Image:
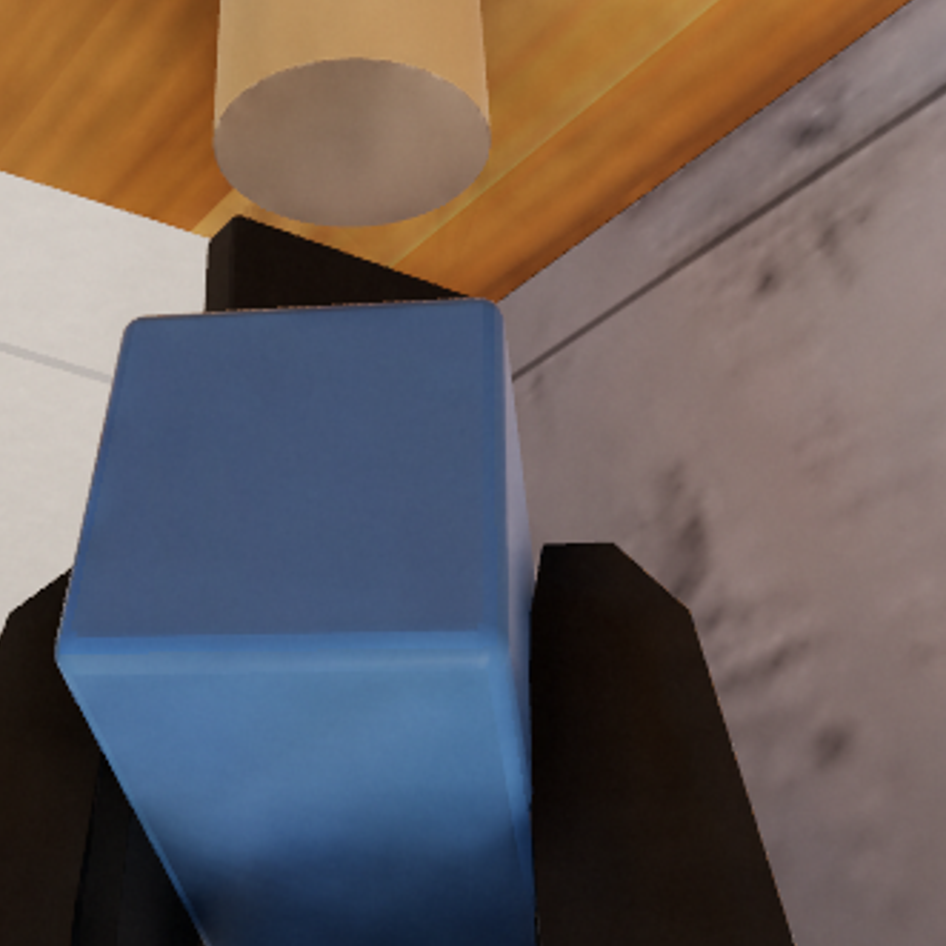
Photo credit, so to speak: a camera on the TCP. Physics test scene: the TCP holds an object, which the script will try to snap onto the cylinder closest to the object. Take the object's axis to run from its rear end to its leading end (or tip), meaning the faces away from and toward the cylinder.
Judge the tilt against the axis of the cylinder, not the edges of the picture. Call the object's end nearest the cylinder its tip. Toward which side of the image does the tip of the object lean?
Right
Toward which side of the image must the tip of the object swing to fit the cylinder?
Left
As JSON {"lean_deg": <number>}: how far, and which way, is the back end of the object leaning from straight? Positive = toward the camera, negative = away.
{"lean_deg": 11}
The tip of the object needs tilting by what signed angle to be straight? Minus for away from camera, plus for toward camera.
+11°
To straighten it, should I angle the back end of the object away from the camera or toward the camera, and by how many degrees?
Away from the camera, 11 degrees
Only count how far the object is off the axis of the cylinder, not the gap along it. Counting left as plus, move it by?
0.6 mm
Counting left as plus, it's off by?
-0.6 mm
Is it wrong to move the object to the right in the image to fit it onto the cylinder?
Yes
